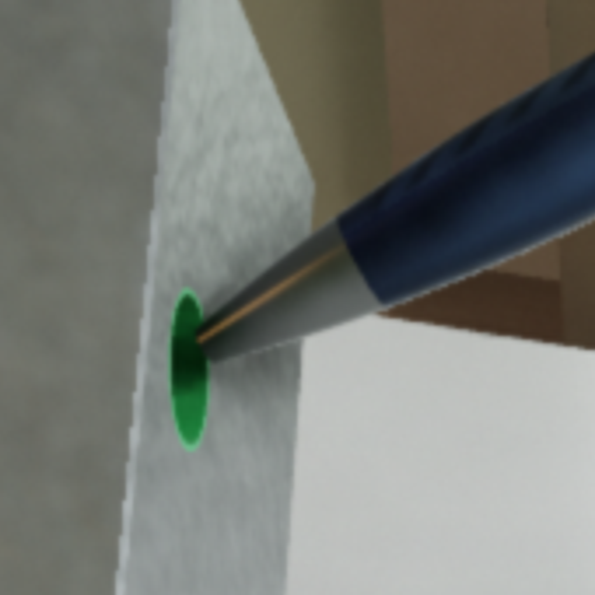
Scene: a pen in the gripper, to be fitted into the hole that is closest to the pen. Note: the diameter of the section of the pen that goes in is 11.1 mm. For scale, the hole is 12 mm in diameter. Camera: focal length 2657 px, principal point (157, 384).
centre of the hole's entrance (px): (189, 369)
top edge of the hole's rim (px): (187, 294)
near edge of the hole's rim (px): (170, 370)
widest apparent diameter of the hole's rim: 150 px
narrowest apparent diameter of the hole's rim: 37 px
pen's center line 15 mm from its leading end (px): (369, 258)
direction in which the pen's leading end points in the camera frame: [-0.86, 0.46, 0.23]
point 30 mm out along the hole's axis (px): (568, 361)
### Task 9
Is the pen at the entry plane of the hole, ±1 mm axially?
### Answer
yes
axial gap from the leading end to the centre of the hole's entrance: 0.9 mm
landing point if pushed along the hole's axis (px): (193, 346)
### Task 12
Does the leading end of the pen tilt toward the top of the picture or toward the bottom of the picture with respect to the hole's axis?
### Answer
down
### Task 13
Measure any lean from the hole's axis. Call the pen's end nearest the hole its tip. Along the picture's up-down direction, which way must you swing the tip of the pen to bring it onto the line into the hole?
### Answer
Upward
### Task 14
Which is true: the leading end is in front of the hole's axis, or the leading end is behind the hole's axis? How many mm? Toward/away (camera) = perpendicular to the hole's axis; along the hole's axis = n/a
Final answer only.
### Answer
1.5 mm behind
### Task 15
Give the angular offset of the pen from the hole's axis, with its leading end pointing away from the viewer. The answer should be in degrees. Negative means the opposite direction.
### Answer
-1
